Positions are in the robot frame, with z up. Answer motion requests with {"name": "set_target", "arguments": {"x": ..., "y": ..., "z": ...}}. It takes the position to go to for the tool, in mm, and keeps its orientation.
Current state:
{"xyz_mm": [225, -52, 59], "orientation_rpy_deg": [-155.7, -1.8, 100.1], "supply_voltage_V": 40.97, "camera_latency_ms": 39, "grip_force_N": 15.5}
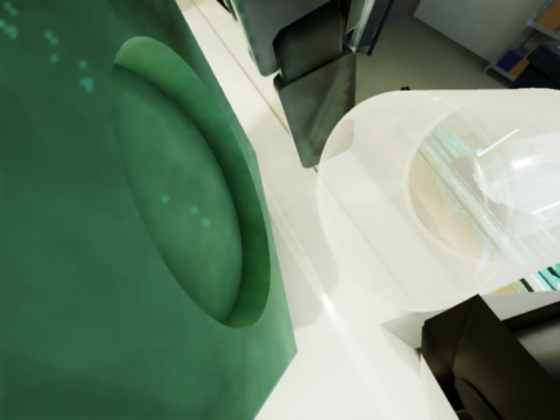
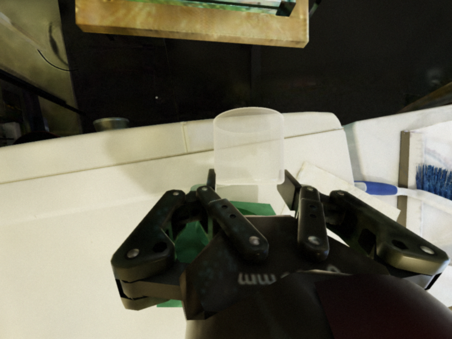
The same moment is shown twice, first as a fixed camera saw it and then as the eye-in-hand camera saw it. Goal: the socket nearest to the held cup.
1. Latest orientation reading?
[-155.7, -1.8, 100.1]
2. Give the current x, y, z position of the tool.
[225, -52, 59]
